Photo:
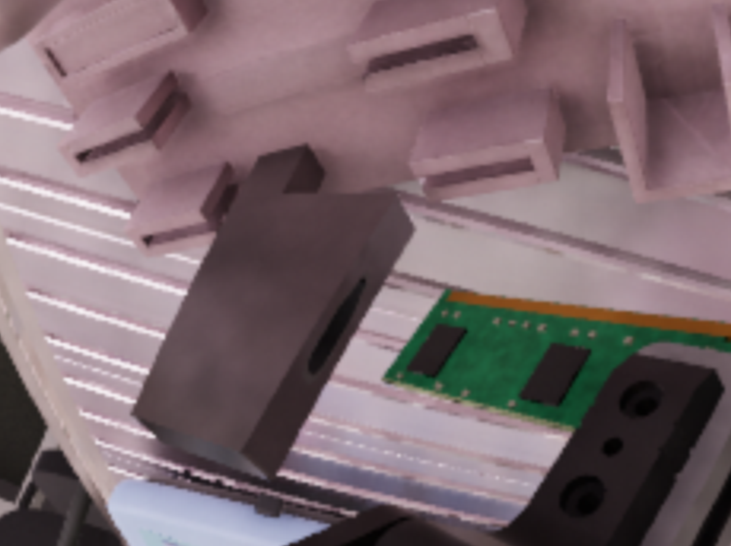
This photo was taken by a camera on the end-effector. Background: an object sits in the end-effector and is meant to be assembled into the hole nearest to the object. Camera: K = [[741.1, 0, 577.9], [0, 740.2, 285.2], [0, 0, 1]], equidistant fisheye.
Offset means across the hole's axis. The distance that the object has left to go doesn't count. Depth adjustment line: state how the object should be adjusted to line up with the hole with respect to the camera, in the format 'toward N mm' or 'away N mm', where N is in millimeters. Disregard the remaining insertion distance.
toward 2.3 mm
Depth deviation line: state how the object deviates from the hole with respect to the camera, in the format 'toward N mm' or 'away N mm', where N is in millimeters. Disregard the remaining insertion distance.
away 2.3 mm
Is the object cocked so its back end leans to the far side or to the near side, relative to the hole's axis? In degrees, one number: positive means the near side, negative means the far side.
15
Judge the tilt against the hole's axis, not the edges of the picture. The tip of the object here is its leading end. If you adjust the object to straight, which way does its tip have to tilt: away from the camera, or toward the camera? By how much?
Toward the camera, 15 degrees
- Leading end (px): x=415, y=335
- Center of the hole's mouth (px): x=338, y=324
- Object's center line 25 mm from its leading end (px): x=496, y=350
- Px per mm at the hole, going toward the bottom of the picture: 4.3
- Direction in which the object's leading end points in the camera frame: [-0.79, -0.08, 0.61]
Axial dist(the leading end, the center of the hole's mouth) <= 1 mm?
No
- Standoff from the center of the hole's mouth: 20.9 mm
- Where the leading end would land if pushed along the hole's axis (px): x=344, y=325
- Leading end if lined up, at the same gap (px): x=409, y=333
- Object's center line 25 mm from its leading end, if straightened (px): x=515, y=347
